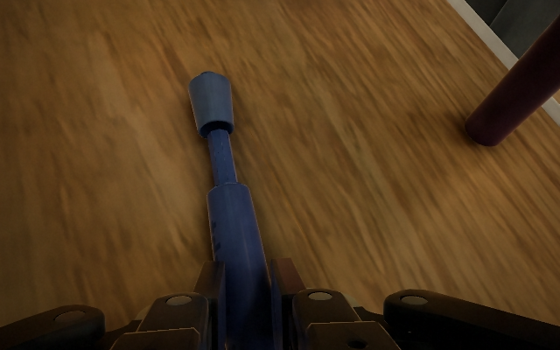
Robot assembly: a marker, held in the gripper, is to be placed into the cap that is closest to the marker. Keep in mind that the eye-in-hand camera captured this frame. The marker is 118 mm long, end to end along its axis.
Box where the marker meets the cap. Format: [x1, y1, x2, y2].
[150, 100, 270, 220]
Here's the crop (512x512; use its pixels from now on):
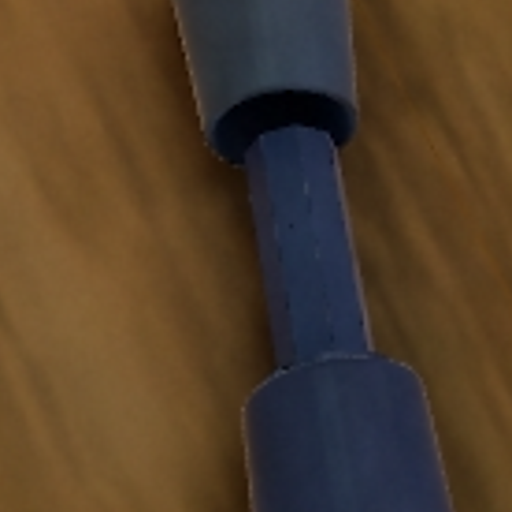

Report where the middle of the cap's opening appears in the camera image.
(282, 131)

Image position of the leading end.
(290, 152)

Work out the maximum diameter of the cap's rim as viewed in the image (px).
138

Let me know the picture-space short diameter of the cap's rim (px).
77

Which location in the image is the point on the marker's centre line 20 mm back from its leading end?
(322, 333)

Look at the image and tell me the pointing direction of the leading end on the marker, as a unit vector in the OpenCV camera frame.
[-0.21, -0.87, 0.44]

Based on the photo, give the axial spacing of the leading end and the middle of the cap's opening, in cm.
0.15

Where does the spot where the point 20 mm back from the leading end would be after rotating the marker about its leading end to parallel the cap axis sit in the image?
(320, 335)

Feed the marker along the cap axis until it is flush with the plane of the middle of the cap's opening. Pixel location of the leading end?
(288, 139)

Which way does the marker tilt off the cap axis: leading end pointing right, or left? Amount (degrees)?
1 degree left

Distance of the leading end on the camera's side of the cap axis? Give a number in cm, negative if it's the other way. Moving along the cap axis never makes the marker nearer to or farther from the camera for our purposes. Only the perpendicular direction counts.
-0.16

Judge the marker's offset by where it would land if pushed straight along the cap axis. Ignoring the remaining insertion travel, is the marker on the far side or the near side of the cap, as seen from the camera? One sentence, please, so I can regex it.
It is on the far side.
